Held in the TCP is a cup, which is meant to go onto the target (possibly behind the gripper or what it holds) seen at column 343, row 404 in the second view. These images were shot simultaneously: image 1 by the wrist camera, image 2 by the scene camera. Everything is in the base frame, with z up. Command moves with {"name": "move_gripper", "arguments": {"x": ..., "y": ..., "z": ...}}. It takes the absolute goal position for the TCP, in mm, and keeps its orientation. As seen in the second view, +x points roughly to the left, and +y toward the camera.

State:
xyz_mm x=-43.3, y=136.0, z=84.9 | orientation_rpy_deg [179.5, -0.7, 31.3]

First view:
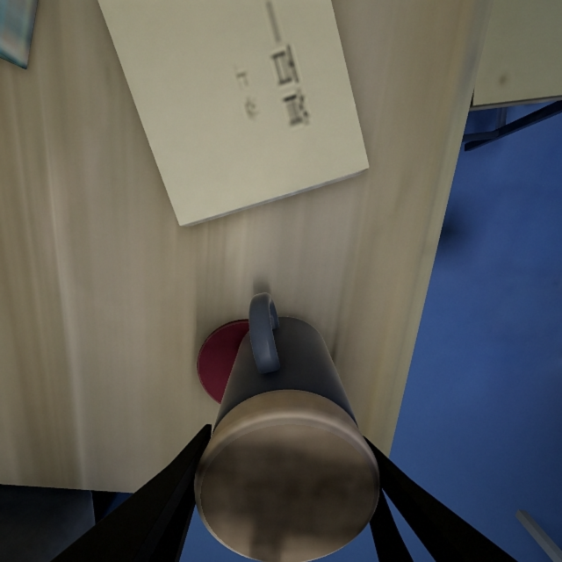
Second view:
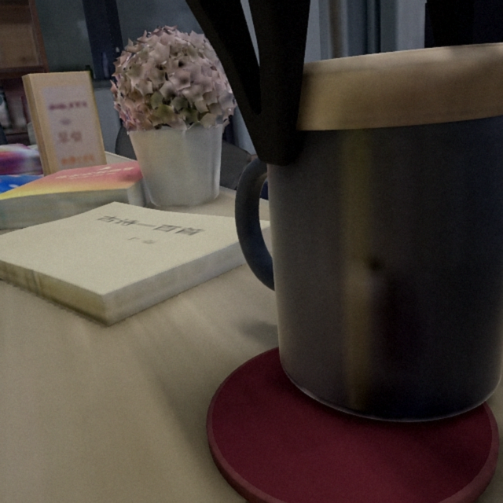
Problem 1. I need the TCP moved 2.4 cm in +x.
{"name": "move_gripper", "arguments": {"x": -19.3, "y": 136.0, "z": 84.9}}
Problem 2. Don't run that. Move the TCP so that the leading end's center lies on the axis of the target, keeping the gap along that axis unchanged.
{"name": "move_gripper", "arguments": {"x": -25.8, "y": 164.1, "z": 84.9}}
